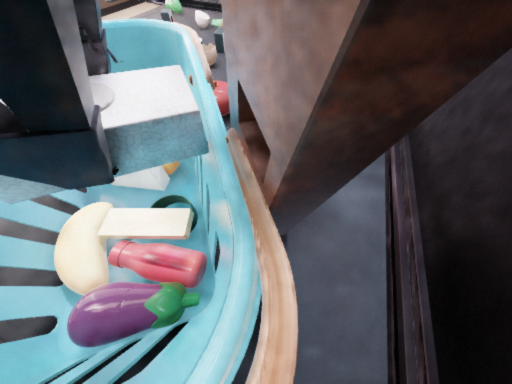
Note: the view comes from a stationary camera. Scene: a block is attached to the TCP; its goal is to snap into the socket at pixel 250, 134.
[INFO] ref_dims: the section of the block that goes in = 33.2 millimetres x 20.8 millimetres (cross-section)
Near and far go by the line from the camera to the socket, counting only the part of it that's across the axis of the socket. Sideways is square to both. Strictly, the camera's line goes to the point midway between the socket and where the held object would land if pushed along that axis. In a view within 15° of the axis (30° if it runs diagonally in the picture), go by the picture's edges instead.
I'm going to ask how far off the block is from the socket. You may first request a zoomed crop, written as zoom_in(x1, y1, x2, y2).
zoom_in(20, 0, 310, 290)
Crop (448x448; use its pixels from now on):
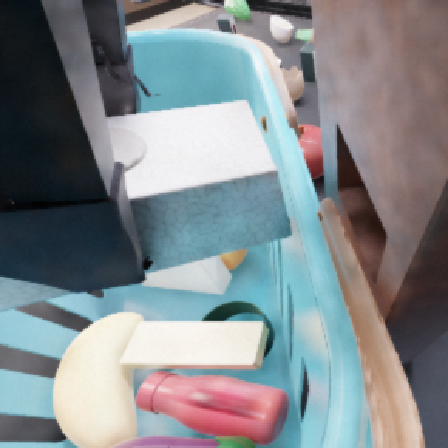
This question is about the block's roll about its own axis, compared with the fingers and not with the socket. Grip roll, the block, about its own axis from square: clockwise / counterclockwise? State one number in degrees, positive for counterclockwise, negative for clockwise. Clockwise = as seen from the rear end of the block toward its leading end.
-2.8
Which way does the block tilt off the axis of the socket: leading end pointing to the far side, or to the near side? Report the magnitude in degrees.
far side, 4.4°
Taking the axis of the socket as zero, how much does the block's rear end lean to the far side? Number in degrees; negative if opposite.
-4.4
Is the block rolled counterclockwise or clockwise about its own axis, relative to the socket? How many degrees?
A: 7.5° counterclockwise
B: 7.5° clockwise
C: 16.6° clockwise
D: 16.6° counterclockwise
A
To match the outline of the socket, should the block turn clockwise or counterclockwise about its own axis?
clockwise
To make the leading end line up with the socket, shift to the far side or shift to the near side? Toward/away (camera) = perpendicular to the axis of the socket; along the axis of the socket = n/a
near side
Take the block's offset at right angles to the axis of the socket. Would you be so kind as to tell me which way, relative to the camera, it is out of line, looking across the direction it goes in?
Away from the camera
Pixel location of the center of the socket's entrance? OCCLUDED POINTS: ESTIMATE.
[356, 207]
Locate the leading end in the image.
[270, 169]
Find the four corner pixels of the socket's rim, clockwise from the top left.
[336, 120], [387, 236], [375, 286], [337, 189]
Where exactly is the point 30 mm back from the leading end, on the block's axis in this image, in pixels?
[149, 192]
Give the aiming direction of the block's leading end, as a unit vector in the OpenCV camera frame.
[0.92, -0.31, 0.25]
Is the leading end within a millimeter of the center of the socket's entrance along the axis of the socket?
no
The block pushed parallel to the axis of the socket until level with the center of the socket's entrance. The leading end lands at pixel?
[331, 158]
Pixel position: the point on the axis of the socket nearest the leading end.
[285, 223]
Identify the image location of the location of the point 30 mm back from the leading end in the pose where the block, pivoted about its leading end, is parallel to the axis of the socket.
[151, 190]
